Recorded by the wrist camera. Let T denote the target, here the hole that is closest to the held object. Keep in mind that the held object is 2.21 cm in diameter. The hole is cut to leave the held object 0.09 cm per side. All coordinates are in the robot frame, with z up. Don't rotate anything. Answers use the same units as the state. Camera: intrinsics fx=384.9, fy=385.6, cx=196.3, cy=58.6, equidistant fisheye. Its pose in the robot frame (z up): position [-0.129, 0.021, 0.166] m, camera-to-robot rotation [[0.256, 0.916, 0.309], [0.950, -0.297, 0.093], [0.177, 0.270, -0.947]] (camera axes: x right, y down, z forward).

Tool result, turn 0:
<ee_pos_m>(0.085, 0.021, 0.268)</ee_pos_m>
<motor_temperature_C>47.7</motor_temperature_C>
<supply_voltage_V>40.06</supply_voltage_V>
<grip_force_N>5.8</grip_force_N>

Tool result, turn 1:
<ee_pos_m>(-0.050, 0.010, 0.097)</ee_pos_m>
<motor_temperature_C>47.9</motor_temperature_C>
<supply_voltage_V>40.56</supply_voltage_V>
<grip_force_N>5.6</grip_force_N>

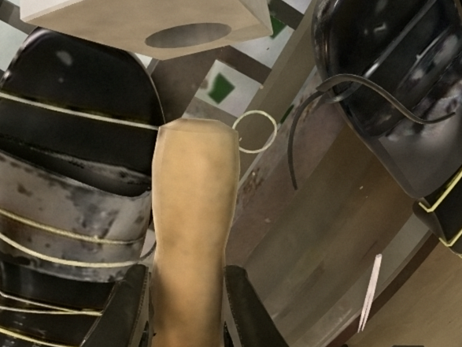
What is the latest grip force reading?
5.6 N
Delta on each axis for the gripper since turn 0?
(-0.135, -0.011, -0.171)
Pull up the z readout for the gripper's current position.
0.097
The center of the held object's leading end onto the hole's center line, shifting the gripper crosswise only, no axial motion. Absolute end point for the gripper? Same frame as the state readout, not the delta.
(-0.048, 0.011, 0.094)
